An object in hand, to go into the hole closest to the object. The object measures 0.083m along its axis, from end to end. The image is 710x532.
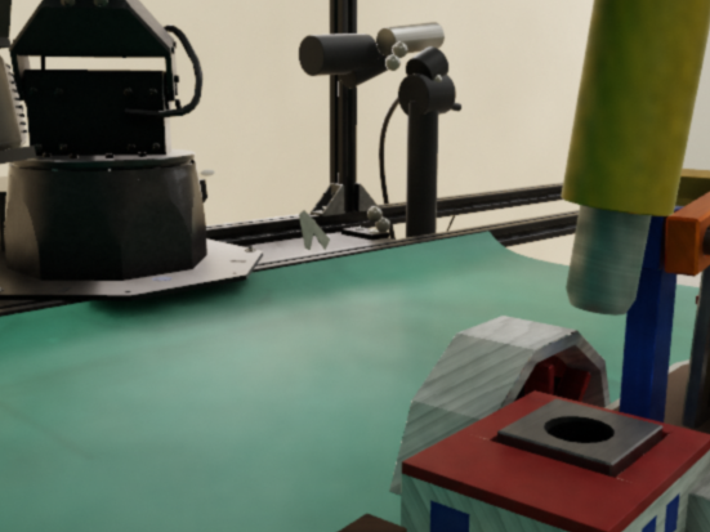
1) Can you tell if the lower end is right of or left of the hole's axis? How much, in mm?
Right, 2 mm
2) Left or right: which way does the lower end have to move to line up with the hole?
Left
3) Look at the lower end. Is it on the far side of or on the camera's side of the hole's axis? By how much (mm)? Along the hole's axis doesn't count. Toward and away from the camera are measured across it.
0 mm
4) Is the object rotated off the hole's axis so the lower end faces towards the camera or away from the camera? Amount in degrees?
Towards, 2 degrees
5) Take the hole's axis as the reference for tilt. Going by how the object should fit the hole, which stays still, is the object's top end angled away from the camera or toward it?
The top end is angled 2 degrees away from the camera.
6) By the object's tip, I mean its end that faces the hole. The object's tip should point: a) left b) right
b
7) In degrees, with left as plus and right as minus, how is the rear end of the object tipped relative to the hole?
-6°
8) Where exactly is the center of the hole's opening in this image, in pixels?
(578, 429)
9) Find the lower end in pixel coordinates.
(597, 307)
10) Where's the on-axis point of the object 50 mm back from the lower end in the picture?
(643, 56)
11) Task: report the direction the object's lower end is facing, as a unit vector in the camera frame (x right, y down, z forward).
[-0.12, 0.97, 0.22]
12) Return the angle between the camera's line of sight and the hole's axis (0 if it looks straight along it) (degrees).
68 degrees
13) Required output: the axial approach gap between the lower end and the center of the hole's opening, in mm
27 mm
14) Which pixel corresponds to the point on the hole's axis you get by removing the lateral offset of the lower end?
(586, 306)
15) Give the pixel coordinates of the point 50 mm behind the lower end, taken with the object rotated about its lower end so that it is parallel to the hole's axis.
(614, 54)
